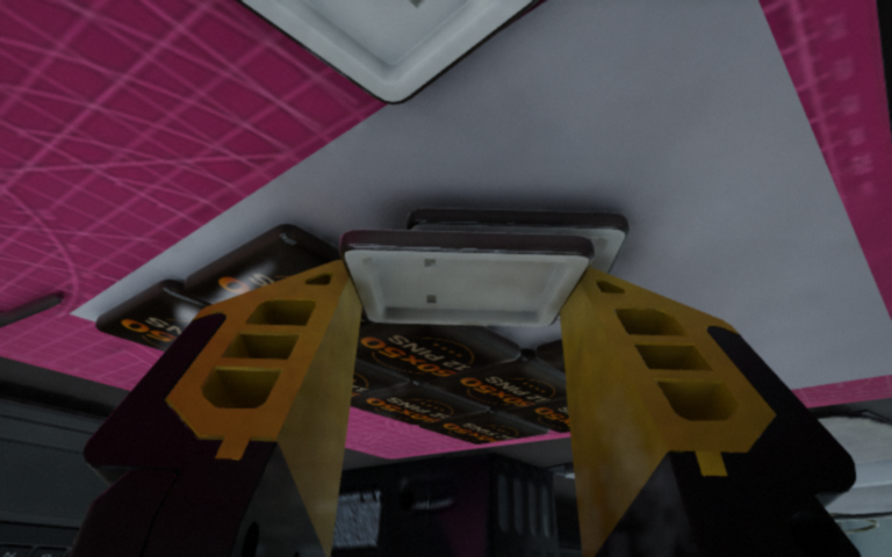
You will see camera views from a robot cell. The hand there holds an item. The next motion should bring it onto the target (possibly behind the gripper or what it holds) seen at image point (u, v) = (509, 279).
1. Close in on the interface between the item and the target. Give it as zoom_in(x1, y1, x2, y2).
zoom_in(140, 0, 690, 550)
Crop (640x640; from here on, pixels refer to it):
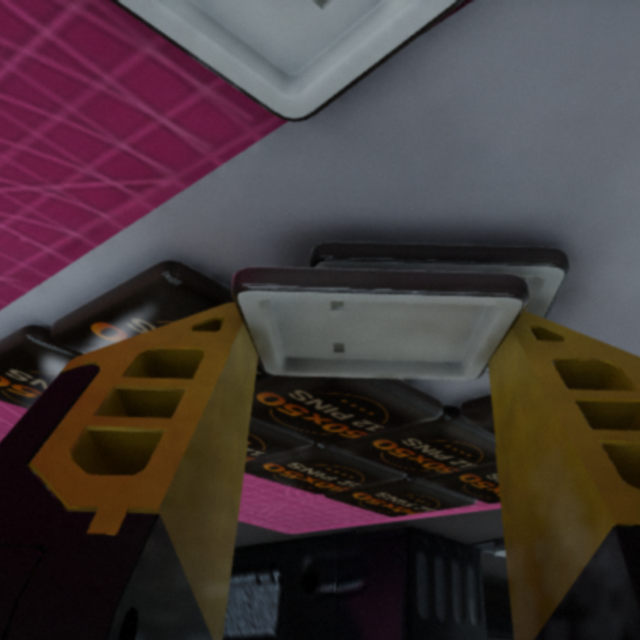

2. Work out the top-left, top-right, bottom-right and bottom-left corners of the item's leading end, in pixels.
(241, 258), (520, 265), (472, 354), (271, 348)

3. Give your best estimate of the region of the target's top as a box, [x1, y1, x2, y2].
[306, 257, 578, 375]

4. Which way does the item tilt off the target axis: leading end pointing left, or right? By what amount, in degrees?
0 degrees

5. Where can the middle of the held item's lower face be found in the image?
(375, 314)

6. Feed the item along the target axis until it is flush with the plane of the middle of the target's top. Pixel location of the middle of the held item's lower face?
(376, 294)

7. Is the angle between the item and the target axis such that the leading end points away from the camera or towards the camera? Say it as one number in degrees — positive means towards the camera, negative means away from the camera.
+7

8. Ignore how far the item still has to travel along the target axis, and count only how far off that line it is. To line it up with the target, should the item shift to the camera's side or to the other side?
the other side

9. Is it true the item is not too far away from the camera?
Yes

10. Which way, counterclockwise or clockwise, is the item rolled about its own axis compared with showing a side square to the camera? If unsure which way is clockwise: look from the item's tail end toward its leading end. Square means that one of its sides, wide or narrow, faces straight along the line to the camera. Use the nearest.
Clockwise

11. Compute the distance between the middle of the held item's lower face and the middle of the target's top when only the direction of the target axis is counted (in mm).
4.6

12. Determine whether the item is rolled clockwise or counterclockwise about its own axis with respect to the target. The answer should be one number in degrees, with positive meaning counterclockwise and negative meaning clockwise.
-1
